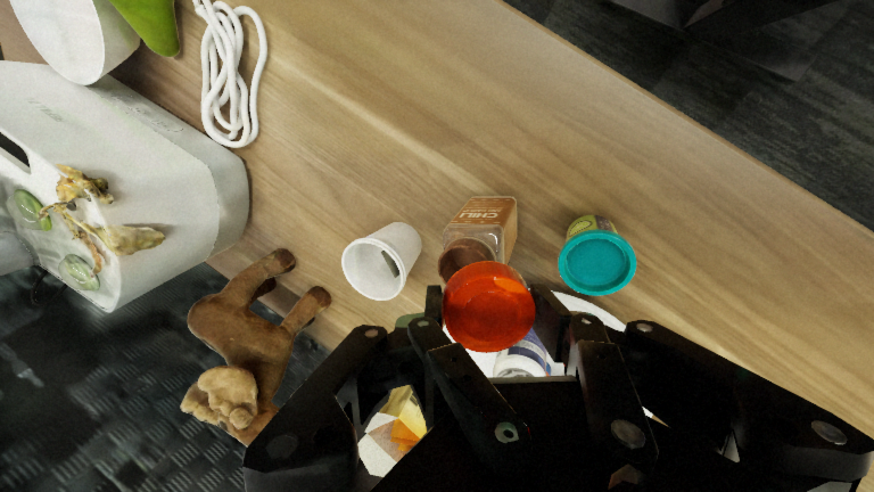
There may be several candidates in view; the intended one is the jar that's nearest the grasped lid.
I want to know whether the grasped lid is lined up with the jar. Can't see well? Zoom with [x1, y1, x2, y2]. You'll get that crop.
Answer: [360, 120, 610, 370]
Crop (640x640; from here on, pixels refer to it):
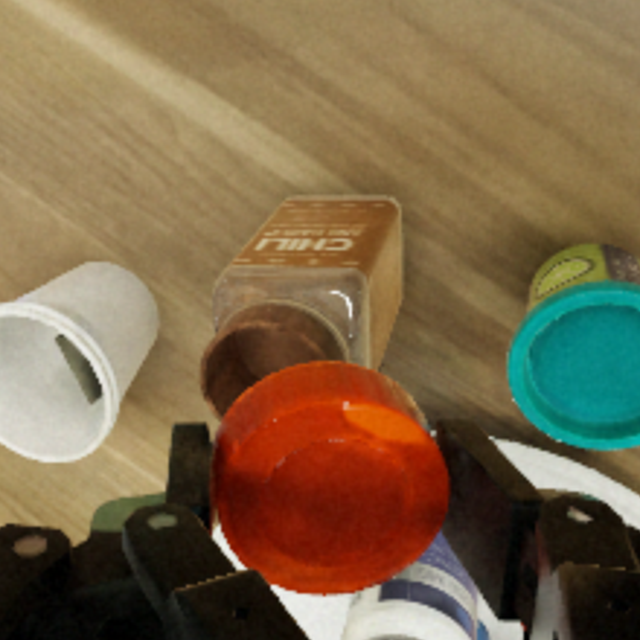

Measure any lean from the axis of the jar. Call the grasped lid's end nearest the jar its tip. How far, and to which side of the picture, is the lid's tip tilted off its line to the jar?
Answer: 19° to the left

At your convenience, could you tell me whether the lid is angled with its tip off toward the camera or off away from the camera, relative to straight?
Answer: Away

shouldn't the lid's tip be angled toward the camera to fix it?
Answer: yes

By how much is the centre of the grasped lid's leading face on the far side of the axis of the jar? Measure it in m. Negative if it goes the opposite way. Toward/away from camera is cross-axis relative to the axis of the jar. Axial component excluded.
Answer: -0.017

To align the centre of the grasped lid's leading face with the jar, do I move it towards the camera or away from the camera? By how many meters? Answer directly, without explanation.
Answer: 0.017 m away

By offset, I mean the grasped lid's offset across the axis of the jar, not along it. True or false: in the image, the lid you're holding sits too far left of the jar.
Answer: False

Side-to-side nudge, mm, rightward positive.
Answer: -18 mm

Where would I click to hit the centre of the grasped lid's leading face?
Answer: (320, 460)

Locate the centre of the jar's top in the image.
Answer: (266, 386)

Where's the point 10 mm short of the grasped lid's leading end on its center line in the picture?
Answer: (329, 488)

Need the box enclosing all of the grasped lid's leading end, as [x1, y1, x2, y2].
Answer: [210, 361, 429, 550]

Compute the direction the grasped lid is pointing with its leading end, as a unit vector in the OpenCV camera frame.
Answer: [-0.04, -0.38, 0.92]

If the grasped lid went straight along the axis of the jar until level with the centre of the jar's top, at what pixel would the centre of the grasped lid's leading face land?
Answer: (355, 365)

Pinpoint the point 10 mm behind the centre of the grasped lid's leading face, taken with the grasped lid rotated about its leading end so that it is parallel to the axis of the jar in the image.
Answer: (309, 489)

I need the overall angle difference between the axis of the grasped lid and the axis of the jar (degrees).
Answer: 22
